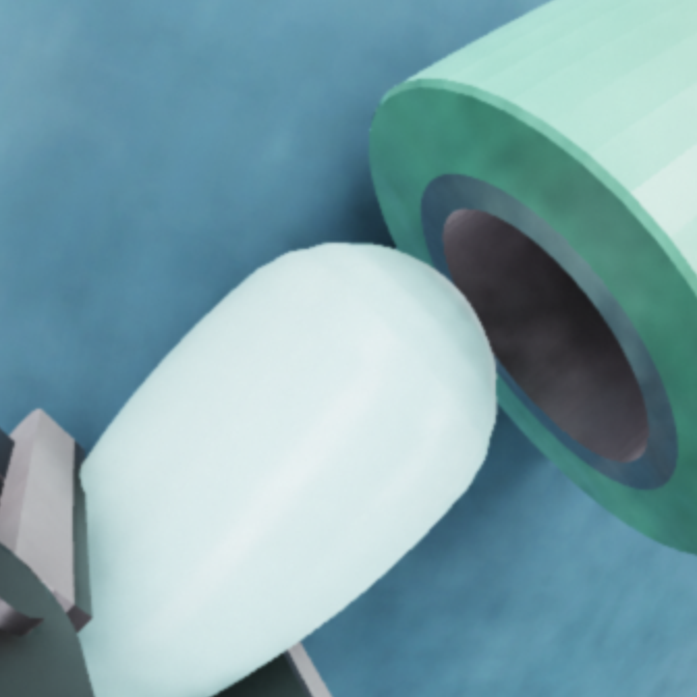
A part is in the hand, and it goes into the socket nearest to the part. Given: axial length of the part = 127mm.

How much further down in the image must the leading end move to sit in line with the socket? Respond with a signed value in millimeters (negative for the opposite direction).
10.0
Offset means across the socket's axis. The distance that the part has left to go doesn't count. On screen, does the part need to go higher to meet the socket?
No
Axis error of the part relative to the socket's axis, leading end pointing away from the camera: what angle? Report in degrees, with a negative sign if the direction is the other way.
-1
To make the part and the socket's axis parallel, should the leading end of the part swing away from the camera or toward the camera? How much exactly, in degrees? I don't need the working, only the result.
1° away
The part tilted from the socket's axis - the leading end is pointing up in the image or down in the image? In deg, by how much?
7° up
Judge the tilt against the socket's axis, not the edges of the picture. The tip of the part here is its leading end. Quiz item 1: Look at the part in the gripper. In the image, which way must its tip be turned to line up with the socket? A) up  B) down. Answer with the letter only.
B
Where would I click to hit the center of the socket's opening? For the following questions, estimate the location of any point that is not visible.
(539, 341)
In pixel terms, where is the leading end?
(453, 291)
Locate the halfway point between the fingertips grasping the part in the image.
(110, 597)
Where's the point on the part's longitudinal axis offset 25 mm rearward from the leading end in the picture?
(284, 456)
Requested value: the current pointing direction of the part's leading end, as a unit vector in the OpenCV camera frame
[0.71, -0.70, 0.09]
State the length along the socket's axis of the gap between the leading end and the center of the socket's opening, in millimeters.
4.4
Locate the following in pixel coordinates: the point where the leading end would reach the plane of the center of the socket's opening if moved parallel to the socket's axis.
(484, 268)
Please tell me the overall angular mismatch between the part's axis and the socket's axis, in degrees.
7
